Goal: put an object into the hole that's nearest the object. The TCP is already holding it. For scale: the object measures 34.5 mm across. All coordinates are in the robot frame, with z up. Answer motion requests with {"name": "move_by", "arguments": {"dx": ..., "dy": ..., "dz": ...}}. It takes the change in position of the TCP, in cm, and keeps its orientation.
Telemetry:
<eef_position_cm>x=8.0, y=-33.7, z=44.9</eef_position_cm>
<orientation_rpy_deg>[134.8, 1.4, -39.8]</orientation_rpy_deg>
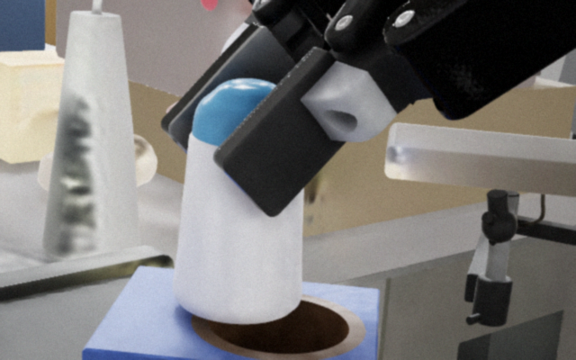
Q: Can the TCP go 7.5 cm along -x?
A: {"name": "move_by", "arguments": {"dx": -7.5, "dy": 0.0, "dz": 0.0}}

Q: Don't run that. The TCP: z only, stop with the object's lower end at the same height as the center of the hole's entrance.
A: {"name": "move_by", "arguments": {"dx": 0.0, "dy": 0.0, "dz": -0.2}}

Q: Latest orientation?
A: [134.8, 1.4, -39.8]
